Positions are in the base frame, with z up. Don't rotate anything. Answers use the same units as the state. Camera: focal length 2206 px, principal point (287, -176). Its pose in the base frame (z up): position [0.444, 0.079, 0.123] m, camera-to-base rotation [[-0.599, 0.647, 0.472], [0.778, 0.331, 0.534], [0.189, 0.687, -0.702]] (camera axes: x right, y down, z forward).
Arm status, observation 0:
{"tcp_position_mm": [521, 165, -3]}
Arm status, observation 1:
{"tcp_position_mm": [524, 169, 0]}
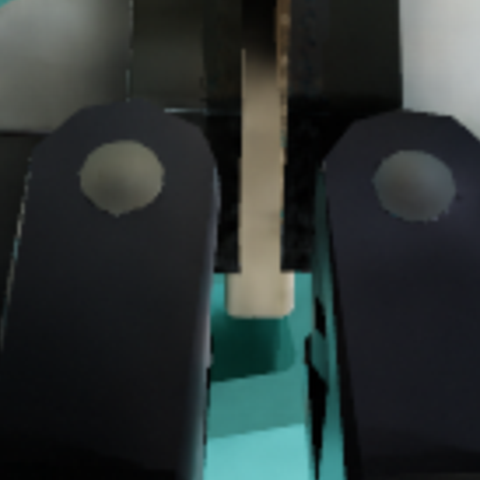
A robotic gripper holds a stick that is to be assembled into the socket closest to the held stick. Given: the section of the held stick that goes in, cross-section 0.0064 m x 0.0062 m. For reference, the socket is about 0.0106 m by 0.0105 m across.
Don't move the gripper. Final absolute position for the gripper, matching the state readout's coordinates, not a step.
[524, 169, 0]
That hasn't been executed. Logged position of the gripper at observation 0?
[521, 165, -3]
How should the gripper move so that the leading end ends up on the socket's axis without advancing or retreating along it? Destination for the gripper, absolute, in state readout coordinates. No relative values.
[525, 168, -2]
